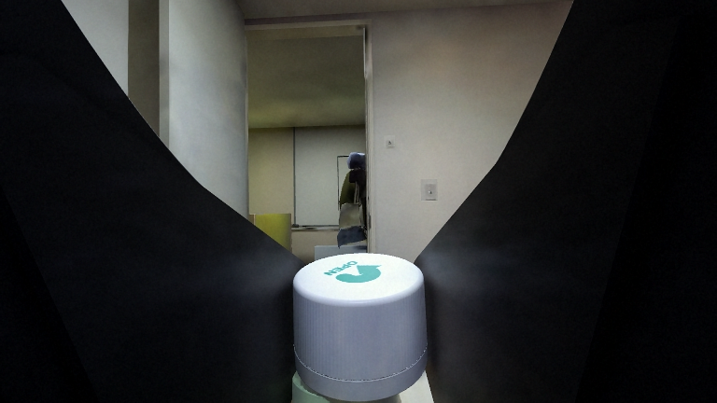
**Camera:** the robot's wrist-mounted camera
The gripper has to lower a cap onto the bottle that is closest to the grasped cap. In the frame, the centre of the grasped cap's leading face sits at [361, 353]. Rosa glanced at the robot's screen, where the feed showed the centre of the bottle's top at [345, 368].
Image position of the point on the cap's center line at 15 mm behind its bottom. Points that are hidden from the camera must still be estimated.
[358, 294]

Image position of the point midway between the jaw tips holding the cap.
[359, 284]

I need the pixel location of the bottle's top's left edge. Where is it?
[291, 369]

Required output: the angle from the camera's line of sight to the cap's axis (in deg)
56.1

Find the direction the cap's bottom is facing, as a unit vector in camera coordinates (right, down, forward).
[0.03, 0.99, 0.16]

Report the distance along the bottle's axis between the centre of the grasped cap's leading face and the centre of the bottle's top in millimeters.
3 mm

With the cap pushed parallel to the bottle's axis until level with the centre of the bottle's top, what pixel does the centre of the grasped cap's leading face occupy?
[361, 368]

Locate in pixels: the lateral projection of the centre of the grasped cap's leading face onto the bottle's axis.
[345, 354]

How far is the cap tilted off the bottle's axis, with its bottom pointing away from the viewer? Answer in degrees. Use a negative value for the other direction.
11.0

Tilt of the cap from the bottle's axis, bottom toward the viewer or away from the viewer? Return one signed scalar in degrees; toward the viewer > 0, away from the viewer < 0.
-11.0

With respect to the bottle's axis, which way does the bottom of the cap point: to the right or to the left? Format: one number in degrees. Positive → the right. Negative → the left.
1.2

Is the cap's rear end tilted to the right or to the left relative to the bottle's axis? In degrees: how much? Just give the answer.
1.2° left
